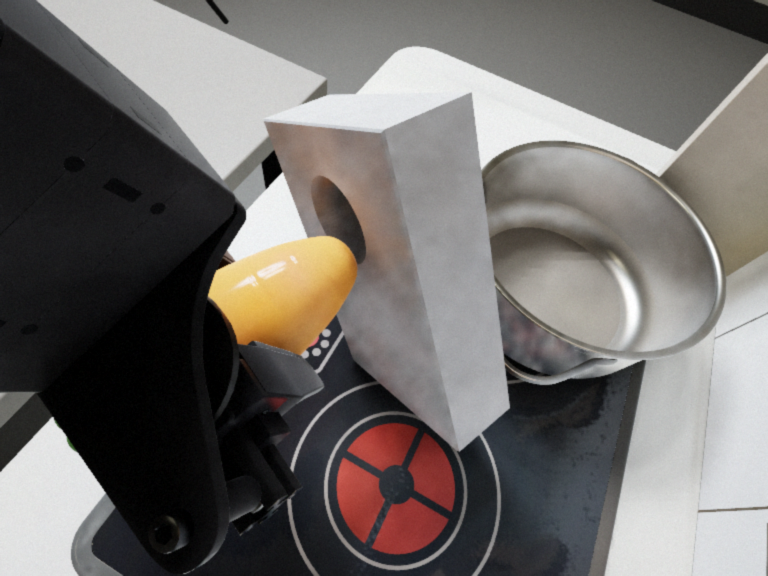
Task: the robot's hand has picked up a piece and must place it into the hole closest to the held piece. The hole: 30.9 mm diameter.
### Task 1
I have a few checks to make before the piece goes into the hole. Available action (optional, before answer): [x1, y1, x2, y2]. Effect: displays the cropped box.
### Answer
[200, 70, 510, 380]
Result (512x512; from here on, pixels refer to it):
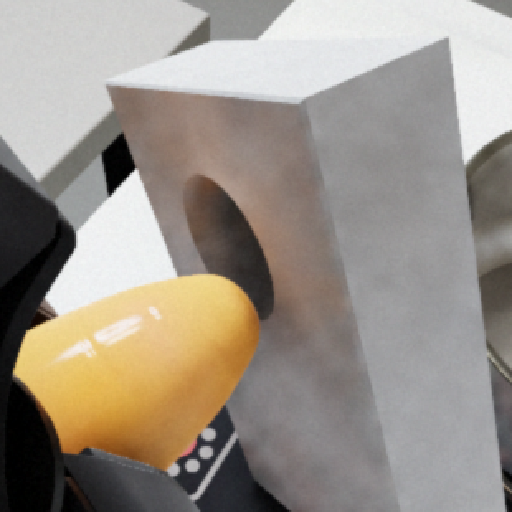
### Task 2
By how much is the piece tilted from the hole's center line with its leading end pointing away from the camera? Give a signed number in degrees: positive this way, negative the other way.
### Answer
-10
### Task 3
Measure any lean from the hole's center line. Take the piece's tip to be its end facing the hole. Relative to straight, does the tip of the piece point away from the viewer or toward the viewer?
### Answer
toward
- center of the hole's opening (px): [226, 250]
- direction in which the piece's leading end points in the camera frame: [0.79, -0.58, 0.20]
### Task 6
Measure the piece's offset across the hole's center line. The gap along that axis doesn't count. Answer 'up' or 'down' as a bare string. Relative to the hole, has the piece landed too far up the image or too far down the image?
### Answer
down
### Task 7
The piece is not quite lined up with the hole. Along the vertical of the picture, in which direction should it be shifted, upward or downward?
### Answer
Upward
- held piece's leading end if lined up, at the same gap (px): [214, 256]
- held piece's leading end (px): [248, 299]
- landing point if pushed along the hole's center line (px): [260, 292]
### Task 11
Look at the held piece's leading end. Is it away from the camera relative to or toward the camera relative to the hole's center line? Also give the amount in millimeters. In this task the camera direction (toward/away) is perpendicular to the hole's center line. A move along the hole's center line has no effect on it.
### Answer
toward, 5.5 mm
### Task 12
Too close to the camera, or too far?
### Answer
Too close.
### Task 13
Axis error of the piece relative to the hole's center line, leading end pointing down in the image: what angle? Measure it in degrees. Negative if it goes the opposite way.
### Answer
-7
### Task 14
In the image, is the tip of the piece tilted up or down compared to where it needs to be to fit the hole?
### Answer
up
